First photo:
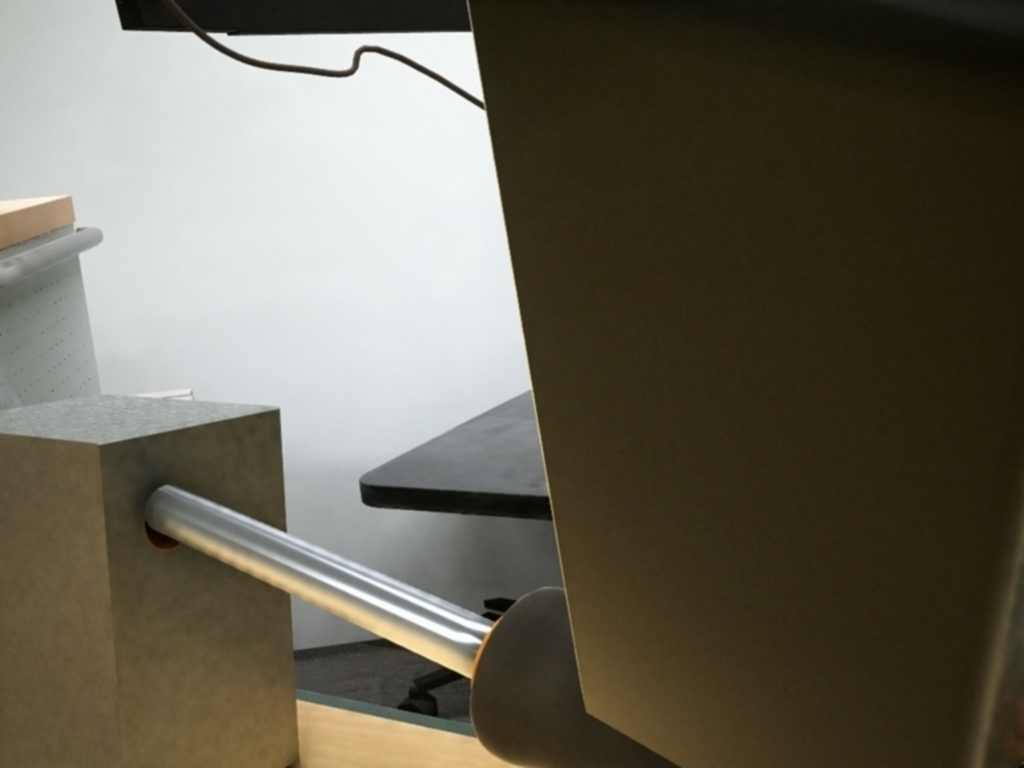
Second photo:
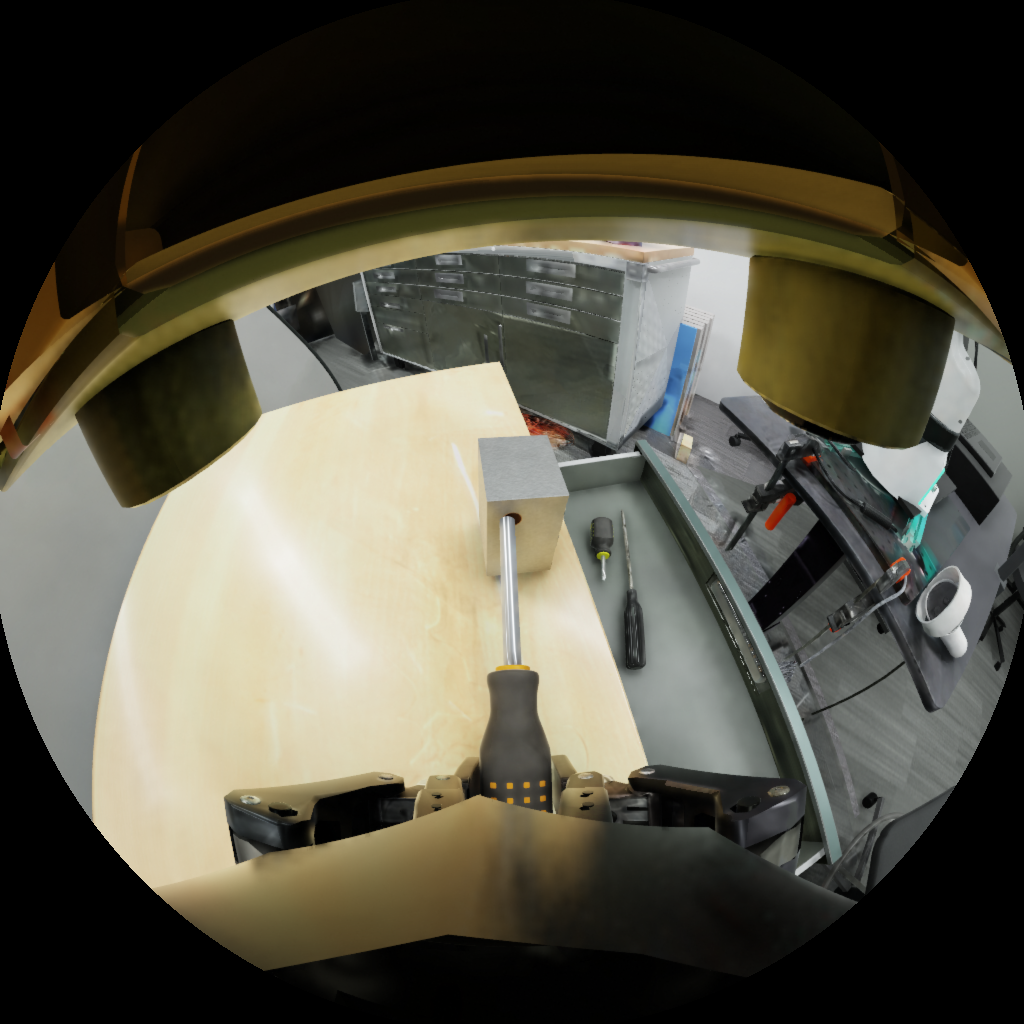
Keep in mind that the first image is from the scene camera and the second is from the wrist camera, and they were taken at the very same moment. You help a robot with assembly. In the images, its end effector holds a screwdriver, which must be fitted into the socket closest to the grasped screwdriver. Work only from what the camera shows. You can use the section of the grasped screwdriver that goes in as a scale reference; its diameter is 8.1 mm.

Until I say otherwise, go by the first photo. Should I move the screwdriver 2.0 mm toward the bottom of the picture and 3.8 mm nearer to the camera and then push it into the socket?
No. That move goes the wrong way. Swing the screwdriver's tail end 10° toward the top of the picture and 3° further from the camera, pivoting on its leading end. Shift the screwdriver 2.0 mm toward the bottom of the picture and 3.8 mm further from the camera. Then guide it straight in.
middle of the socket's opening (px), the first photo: [168, 519]
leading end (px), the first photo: [163, 507]
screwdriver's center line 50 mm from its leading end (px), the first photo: [374, 600]
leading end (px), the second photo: [507, 519]
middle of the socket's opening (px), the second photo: [511, 519]
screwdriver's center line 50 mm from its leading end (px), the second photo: [510, 614]
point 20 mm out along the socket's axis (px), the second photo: [517, 550]
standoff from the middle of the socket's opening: 2.4 mm
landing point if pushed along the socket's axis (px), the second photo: [506, 516]
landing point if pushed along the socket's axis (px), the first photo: [153, 505]
